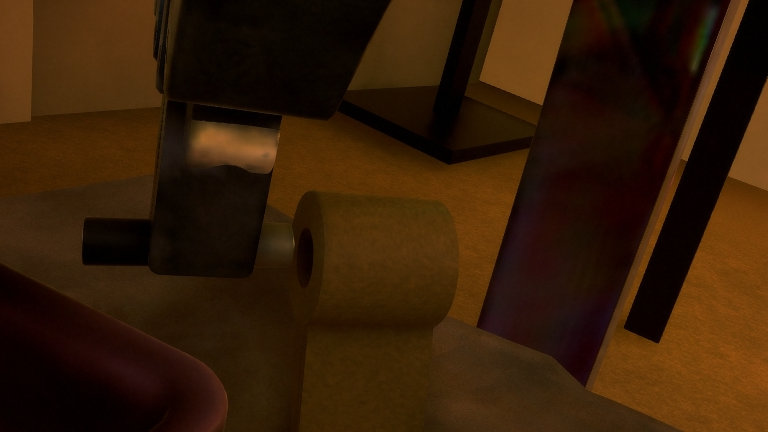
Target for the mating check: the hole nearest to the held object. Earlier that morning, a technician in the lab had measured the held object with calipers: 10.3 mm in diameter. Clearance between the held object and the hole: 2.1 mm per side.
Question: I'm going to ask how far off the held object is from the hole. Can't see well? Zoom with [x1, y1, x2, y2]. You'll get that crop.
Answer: [230, 160, 400, 330]
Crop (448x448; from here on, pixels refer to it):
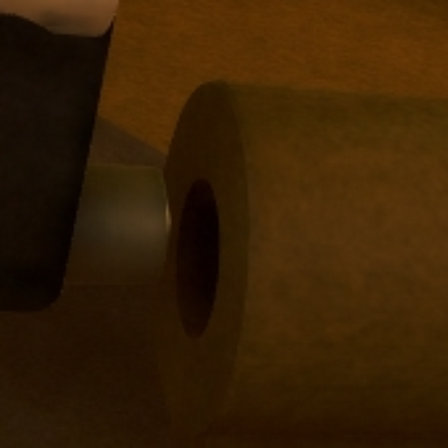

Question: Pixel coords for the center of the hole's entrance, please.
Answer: x=196, y=258

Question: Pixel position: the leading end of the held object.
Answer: x=166, y=225

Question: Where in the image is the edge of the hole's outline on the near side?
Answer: x=219, y=259

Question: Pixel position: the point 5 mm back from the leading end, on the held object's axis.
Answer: x=109, y=224

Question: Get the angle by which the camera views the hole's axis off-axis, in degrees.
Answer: 75 degrees

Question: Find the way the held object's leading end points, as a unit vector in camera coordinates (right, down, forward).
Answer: [0.93, 0.04, 0.35]

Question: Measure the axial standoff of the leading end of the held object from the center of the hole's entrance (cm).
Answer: 0.4 cm

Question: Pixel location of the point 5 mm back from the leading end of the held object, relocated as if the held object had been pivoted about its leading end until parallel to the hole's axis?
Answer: x=109, y=223

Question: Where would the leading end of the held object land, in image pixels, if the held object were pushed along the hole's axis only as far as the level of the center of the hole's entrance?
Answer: x=209, y=228

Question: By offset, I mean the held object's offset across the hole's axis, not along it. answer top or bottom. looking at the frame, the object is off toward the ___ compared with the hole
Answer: top

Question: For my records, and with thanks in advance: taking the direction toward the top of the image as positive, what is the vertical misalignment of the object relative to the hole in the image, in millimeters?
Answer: +3 mm

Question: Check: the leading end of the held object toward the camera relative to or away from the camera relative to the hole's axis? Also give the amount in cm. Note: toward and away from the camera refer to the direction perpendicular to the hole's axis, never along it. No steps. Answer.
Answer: toward, 0.3 cm

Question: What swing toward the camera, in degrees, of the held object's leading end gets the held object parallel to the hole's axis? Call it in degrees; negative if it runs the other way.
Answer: -1
